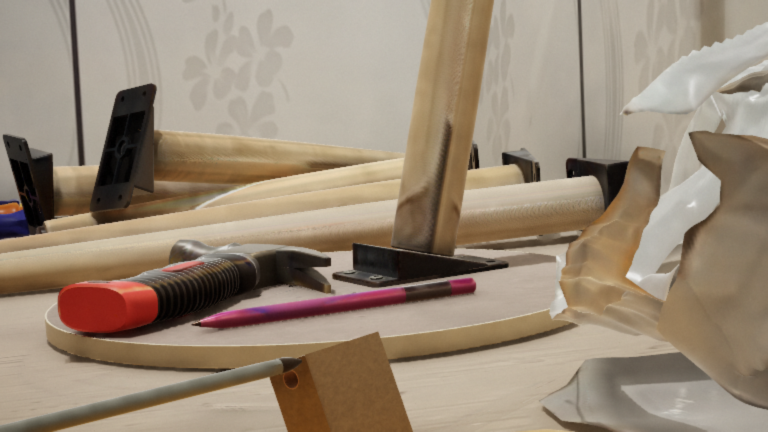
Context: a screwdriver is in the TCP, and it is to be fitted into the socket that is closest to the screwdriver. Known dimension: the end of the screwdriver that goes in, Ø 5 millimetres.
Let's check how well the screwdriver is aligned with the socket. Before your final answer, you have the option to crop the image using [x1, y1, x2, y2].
[240, 300, 340, 400]
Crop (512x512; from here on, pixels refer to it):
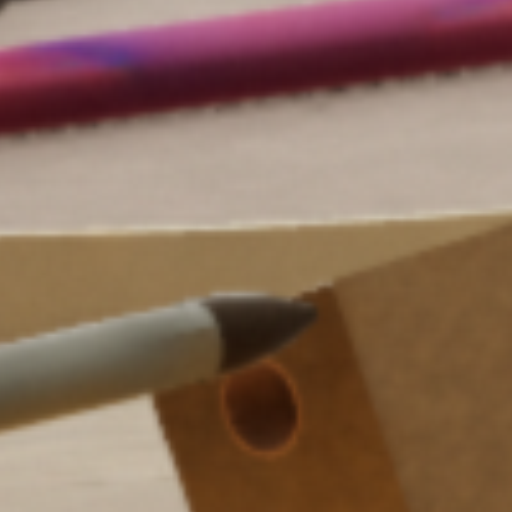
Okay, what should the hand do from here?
Swing the screwdriver's rear end 3 degrees toward the bottom of the picture and 5 degrees to the near side, pivoting on its leading end. Shift the screwdriver 5 mm toward the bottom of the picture and 8 mm to the far side. Then push it straight in.
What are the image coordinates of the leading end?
(310, 313)
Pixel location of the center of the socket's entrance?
(261, 406)
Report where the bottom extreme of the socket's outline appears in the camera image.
(275, 451)
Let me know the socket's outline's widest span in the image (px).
92 px
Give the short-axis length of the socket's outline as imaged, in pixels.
68 px
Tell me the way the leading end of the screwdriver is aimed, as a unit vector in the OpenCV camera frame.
[0.66, -0.10, 0.74]
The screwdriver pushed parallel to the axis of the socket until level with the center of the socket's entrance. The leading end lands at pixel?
(332, 305)
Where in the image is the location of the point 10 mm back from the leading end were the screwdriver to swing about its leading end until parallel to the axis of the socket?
(206, 346)
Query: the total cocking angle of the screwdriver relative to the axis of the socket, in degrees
6 degrees
